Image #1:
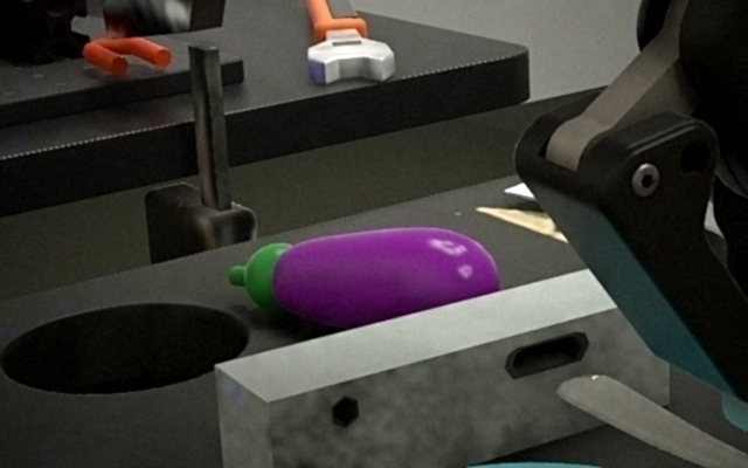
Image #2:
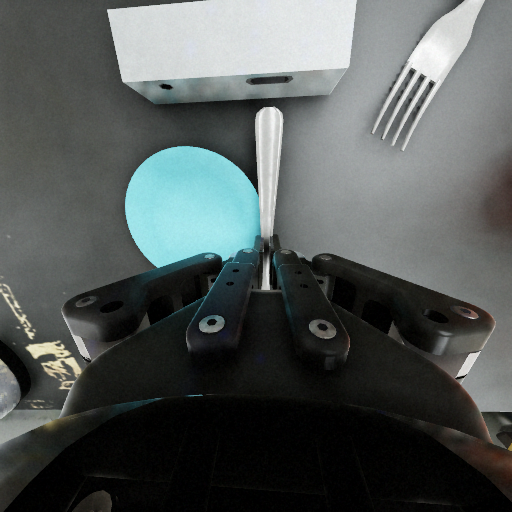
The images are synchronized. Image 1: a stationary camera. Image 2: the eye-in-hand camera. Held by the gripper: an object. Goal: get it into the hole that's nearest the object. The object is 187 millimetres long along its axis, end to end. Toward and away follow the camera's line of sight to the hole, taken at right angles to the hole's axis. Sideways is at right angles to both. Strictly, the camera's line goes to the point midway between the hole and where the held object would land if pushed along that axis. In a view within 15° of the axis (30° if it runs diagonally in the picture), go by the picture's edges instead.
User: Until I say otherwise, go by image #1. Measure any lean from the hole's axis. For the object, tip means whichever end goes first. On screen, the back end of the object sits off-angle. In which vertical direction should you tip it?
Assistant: Up
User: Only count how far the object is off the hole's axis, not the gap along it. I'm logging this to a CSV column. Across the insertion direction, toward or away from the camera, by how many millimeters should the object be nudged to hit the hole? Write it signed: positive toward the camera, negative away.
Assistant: 1.9
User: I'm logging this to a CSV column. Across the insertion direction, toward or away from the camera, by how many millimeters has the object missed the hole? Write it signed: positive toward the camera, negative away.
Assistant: -1.9
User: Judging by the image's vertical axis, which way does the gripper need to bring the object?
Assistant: Up
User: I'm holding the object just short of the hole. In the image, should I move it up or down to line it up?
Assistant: up
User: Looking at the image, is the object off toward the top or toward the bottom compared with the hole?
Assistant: It's off toward the bottom of the image.
